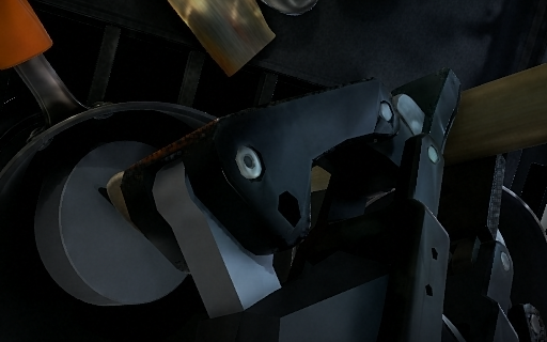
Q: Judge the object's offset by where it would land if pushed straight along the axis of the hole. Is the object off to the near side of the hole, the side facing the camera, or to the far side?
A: near
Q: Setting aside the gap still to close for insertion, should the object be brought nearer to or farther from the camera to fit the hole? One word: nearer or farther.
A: farther
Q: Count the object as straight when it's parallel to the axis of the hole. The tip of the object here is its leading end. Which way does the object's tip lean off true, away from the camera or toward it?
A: Away
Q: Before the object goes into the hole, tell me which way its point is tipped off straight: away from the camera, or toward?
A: Away
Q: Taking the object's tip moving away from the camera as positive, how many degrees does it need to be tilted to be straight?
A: -3.4°
